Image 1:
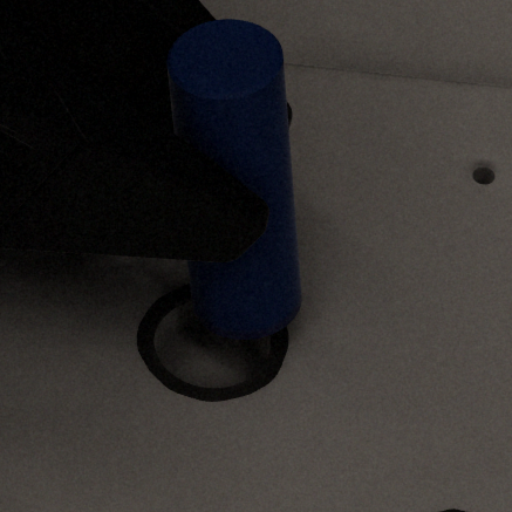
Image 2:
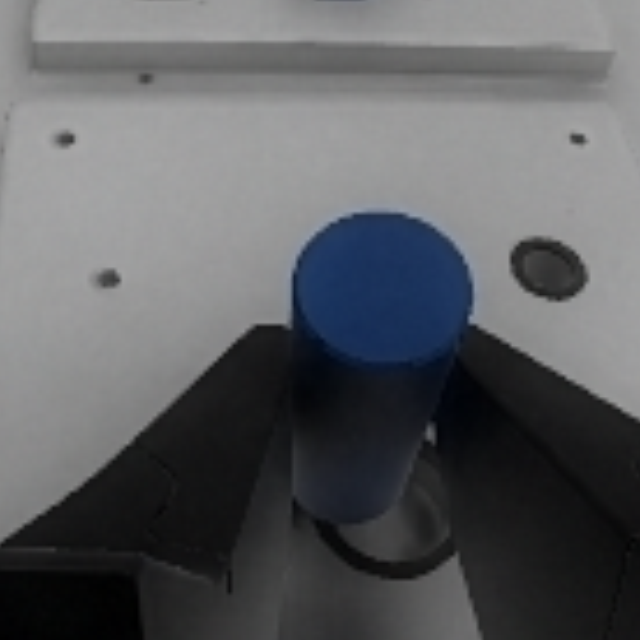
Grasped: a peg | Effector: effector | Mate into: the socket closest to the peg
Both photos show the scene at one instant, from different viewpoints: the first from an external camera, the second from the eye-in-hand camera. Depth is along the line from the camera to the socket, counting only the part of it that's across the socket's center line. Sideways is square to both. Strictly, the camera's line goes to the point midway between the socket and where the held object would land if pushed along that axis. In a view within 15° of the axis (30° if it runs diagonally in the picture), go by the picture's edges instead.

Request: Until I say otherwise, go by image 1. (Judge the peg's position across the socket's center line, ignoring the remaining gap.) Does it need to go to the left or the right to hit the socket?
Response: left

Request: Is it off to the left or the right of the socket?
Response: right

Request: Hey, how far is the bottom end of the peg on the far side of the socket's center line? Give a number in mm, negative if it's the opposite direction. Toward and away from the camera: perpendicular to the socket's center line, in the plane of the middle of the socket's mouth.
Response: 5.8

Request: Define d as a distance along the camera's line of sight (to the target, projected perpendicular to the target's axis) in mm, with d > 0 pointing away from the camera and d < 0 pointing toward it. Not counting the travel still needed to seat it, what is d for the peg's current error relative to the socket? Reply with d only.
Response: 5.8

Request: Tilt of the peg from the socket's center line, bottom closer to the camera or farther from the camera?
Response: closer

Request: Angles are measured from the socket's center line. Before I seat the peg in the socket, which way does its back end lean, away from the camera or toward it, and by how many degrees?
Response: Away from the camera, by 5 degrees.

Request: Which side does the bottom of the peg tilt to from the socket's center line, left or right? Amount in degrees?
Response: right, 7°
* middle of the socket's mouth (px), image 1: (212, 341)
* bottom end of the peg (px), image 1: (247, 301)
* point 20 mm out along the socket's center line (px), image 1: (219, 256)
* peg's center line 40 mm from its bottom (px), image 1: (229, 105)
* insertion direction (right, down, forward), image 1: [-0.04, 0.61, 0.79]
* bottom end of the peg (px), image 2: (346, 466)
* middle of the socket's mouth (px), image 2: (392, 502)
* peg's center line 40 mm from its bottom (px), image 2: (372, 332)
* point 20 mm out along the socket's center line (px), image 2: (422, 430)
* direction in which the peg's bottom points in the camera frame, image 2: [-0.02, 0.57, 0.82]
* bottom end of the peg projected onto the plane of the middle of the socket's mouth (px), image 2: (343, 475)
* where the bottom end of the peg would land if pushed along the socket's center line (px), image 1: (246, 312)
